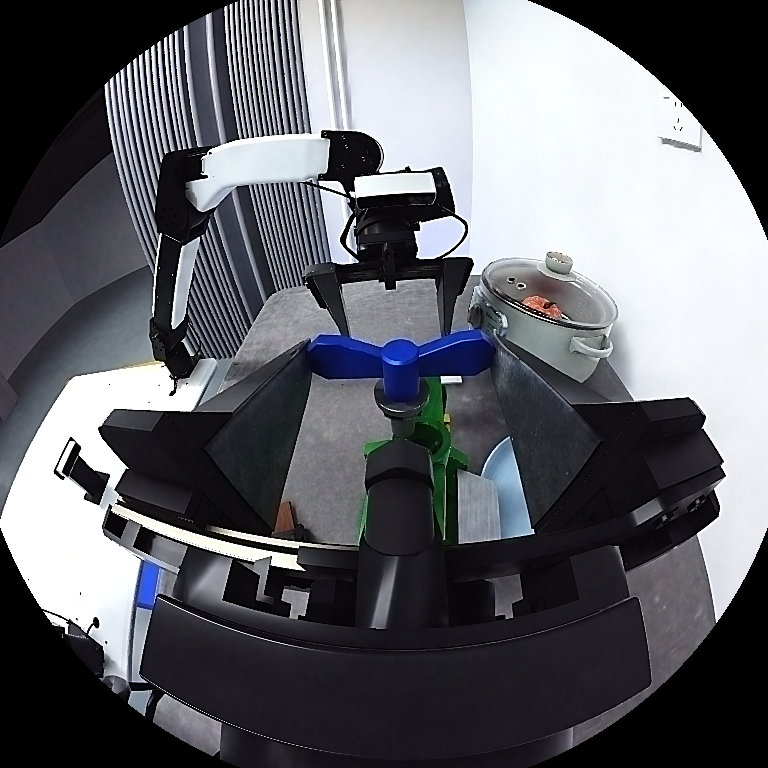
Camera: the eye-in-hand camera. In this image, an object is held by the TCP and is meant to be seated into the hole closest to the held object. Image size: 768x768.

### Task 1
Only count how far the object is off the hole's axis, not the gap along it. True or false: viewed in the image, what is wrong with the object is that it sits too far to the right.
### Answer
False
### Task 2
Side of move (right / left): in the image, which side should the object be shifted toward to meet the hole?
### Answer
Right
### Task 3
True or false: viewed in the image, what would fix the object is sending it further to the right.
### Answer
True
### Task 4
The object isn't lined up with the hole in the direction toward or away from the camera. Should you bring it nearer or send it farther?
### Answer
Nearer
